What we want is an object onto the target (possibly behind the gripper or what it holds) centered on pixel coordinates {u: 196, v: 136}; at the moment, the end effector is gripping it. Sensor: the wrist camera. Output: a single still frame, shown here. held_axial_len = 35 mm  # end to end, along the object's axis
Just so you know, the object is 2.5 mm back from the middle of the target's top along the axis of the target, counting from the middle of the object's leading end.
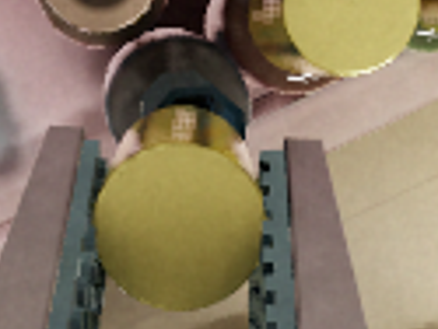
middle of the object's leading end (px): [182, 173]
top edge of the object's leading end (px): [182, 105]
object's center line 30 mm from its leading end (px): [179, 218]
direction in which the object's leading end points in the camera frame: [0.04, -0.16, 0.99]
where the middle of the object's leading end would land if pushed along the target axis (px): [180, 170]

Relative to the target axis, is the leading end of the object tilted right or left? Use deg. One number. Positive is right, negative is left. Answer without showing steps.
+5

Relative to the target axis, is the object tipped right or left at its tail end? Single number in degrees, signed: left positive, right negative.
+5

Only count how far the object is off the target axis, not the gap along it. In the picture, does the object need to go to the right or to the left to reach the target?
It needs to go to the right.

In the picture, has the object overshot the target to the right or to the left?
It has overshot to the left.

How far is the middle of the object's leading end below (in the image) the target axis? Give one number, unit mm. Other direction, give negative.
+5.4
